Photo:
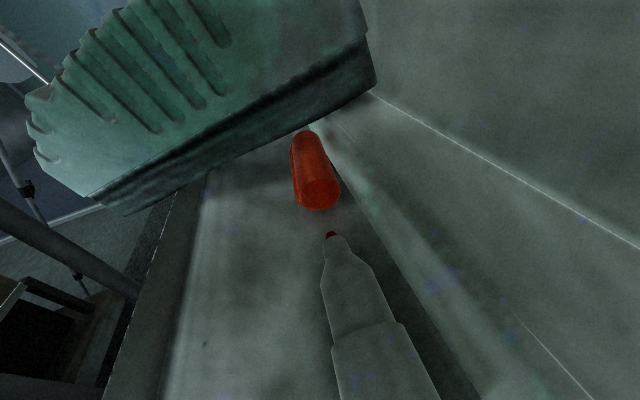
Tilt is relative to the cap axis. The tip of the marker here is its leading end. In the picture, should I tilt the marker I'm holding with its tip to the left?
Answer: No
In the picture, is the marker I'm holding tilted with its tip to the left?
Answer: Yes
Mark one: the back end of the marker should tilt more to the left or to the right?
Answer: left
